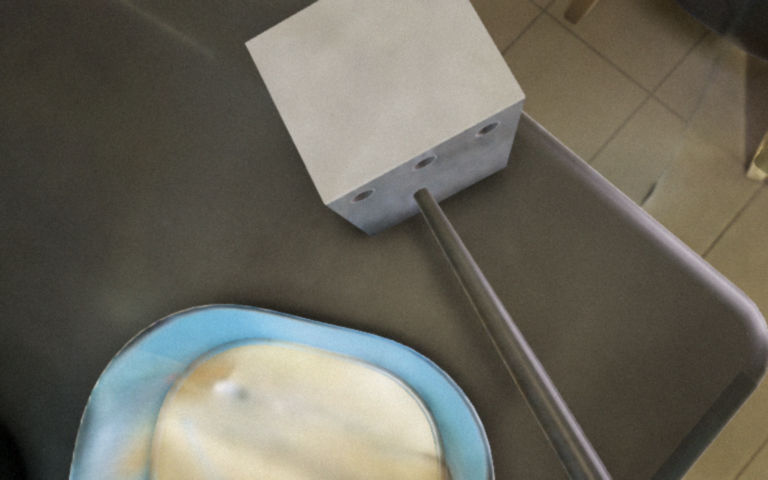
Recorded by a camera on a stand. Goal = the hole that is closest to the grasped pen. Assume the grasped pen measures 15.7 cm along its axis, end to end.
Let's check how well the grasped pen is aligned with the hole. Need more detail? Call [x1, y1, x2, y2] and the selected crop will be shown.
[350, 130, 510, 290]
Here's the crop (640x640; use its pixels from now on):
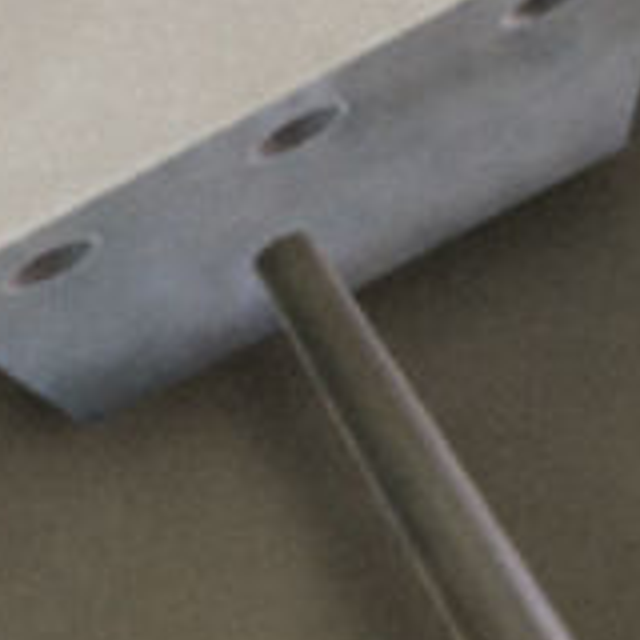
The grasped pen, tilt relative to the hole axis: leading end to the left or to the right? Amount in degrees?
left, 3°
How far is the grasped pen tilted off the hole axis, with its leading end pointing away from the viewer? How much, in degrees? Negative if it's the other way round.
10
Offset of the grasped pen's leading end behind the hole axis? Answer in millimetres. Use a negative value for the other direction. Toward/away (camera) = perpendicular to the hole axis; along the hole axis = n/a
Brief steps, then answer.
Leading end at (274, 238), hole at (297, 132)
Gap along the axis ≈ 5.6 mm
Pushed straight in, it lands at (229, 154)
Its miss has a component of 13.3 px toward the viewer
Scale that way ≈ 4.53 px/mm
Offset = 13.3 / 4.53 = 2.9 mm
=> -2.9
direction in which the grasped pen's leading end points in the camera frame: [-0.45, -0.82, 0.35]
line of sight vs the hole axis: 75°
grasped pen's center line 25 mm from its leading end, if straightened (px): (482, 631)
